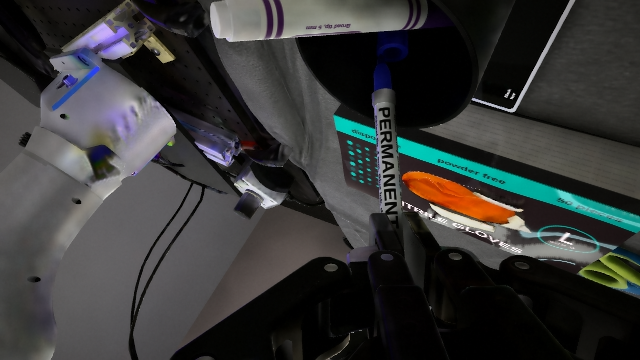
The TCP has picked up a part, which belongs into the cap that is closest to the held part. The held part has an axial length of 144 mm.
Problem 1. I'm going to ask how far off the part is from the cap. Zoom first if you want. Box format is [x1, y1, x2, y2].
[320, 20, 420, 120]
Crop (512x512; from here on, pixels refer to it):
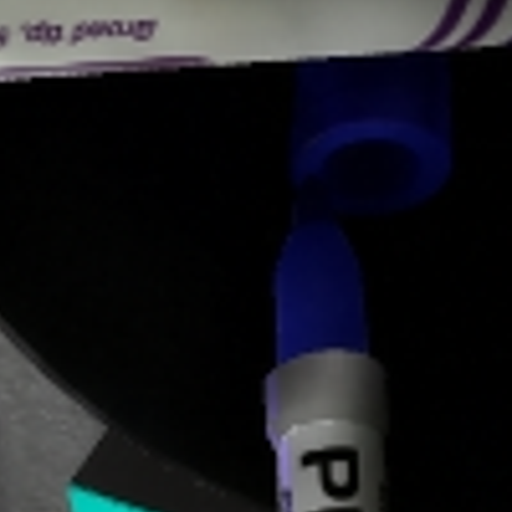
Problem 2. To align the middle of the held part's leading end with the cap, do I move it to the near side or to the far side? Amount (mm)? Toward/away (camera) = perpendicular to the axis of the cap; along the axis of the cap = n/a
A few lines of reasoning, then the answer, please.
Leading end at [310, 178], cap at [370, 170]
Gap along the axis ≈ 1.7 mm
Pushed straight in, it lands at [311, 163]
Its miss has a component of 9.8 px to the near side
Scale that way ≈ 6.11 px/mm
Offset = 9.8 / 6.11 = 1.6 mm
=> Far side, 1.6 mm
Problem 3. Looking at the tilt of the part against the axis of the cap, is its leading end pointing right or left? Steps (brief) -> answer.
Leading end at [310, 178]
30 mm back along its center line: [329, 447]
If it were straight, that would be at [305, 449]
The difference has a component of 23.7 px right
At about 10.67 px/mm, that's 23.7 / 10.67 = 2.2 mm
Its tail end leans asin(2.2 / 30) = 4° that way, so its leading end points left
=> Left
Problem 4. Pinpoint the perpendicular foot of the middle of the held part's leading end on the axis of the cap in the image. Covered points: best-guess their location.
[370, 185]
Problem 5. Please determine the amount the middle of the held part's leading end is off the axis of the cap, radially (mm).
6.1 mm
